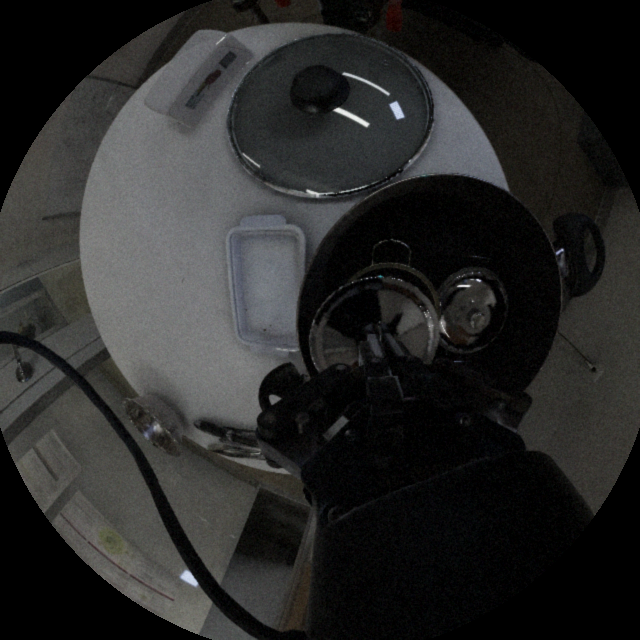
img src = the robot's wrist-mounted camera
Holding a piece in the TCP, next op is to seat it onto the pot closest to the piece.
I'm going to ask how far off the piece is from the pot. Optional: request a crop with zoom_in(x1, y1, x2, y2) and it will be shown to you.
zoom_in(300, 210, 560, 470)
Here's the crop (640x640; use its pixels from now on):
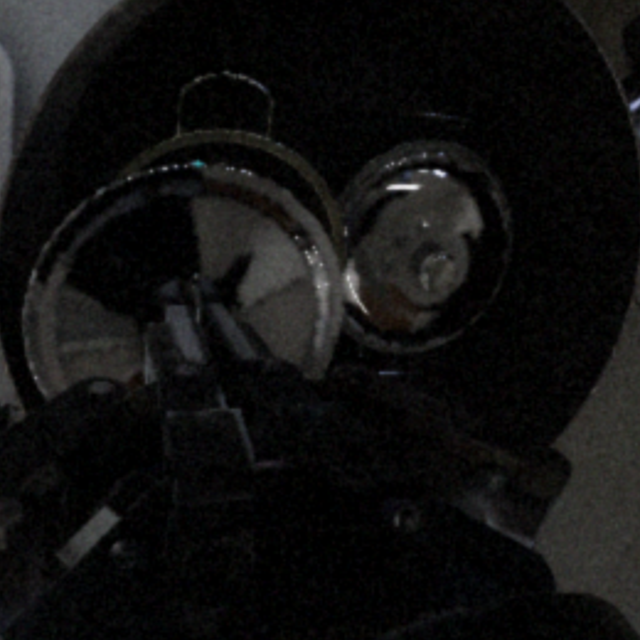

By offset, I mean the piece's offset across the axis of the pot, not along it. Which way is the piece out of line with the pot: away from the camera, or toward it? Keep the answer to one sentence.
It is out of line away from the camera.

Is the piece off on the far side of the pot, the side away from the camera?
Yes

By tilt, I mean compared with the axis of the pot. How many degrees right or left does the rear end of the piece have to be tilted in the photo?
9° left.

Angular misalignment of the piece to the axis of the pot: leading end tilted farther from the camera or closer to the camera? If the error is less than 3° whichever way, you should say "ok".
ok
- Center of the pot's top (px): (217, 263)
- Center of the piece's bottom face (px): (188, 326)
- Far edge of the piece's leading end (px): (203, 453)
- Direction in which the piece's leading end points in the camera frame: [0.05, -0.34, 0.94]
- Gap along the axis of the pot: 41 mm
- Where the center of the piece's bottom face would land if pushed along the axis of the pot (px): (185, 271)
